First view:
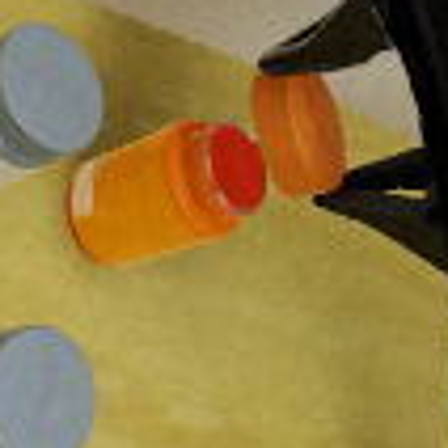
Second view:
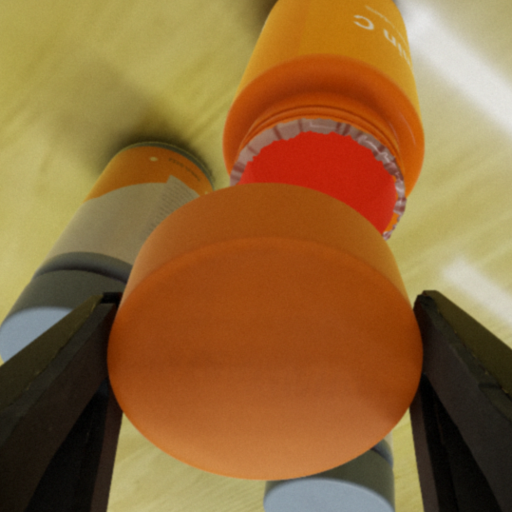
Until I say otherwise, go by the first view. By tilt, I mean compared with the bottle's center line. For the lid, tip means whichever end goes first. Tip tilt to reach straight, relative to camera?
11° away from the camera.

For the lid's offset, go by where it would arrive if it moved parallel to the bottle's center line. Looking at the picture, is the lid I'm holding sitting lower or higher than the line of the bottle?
higher

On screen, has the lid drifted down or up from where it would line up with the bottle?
Up

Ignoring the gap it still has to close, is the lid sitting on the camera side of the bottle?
Yes

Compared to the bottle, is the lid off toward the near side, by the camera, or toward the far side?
Toward the near side, 3 mm.

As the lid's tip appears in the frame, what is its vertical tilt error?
Tip tilted up
